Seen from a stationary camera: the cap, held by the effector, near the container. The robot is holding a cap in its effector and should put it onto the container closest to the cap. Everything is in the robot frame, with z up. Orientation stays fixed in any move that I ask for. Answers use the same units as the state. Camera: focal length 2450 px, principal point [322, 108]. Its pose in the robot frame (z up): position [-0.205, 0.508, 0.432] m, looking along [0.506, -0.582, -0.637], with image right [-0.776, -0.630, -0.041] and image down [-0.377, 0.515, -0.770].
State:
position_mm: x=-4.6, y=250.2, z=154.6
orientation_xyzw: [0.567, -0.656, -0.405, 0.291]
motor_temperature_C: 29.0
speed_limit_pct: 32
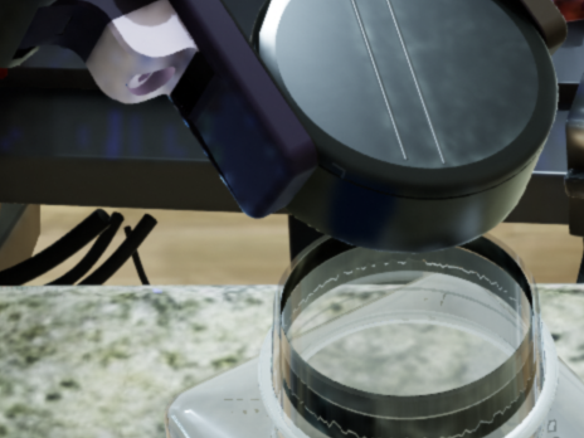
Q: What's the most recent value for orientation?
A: [0.567, -0.656, -0.405, 0.291]
